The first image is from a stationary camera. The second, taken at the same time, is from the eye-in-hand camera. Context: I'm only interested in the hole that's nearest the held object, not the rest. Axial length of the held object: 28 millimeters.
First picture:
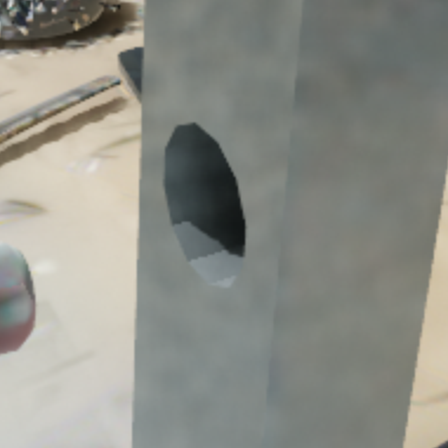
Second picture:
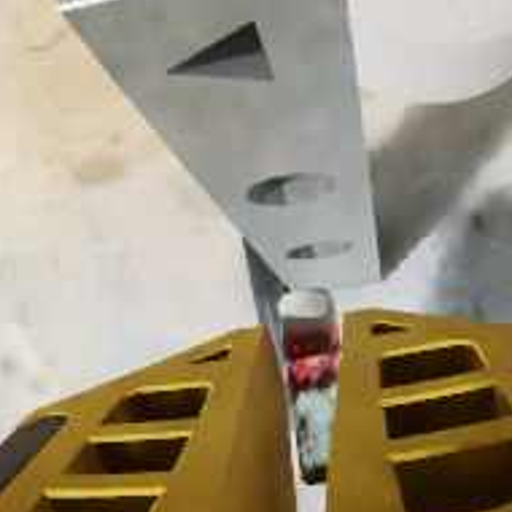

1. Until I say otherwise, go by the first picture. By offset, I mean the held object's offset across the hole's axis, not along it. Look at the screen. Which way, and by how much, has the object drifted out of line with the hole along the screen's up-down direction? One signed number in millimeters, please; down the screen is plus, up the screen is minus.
+3 mm

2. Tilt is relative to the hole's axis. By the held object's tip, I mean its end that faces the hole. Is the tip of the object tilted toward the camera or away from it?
away

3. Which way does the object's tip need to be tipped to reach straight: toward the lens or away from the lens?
Toward the lens, by 3°.

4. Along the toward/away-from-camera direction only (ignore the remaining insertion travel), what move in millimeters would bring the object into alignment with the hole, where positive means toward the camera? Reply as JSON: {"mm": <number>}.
{"mm": 3}

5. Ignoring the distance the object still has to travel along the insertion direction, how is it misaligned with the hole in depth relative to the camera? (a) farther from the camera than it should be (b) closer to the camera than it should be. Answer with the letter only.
a

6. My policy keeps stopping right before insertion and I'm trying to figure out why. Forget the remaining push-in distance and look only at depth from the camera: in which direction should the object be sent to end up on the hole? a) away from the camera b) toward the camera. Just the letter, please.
b

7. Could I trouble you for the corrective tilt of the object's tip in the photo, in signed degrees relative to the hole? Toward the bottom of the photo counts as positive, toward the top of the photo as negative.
-4°

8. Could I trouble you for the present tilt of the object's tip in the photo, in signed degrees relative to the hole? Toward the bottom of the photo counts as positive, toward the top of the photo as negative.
+4°
